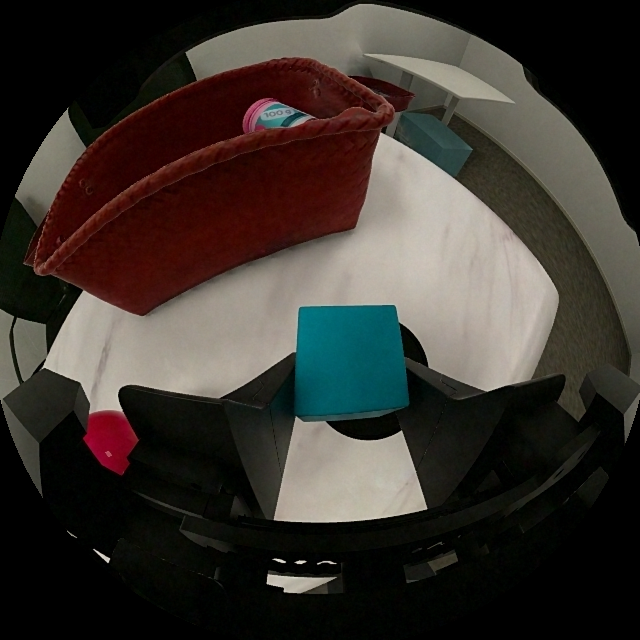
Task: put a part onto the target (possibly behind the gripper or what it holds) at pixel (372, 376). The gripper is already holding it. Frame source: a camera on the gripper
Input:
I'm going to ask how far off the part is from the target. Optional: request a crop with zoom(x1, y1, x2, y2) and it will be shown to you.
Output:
zoom(190, 190, 520, 520)
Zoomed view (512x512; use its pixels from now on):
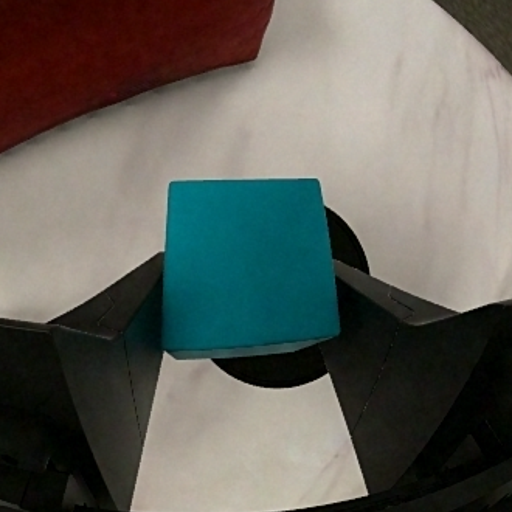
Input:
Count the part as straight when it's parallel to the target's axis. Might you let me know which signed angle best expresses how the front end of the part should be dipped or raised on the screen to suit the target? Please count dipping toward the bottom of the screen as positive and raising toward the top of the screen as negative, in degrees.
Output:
-16°
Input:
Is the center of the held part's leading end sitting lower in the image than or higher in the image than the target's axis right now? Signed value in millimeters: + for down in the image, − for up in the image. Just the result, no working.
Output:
0.6
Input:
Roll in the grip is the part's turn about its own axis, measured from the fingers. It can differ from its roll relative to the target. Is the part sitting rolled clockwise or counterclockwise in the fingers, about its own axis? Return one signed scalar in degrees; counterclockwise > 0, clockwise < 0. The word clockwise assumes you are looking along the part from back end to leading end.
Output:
0
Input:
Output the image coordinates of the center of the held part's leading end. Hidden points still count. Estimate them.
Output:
(235, 295)
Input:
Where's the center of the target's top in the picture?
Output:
(283, 290)
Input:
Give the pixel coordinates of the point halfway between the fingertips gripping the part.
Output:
(232, 268)
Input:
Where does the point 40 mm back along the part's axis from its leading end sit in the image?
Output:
(255, 254)
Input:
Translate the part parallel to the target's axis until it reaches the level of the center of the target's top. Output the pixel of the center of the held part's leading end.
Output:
(226, 292)
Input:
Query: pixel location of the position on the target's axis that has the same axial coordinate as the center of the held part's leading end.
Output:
(306, 291)
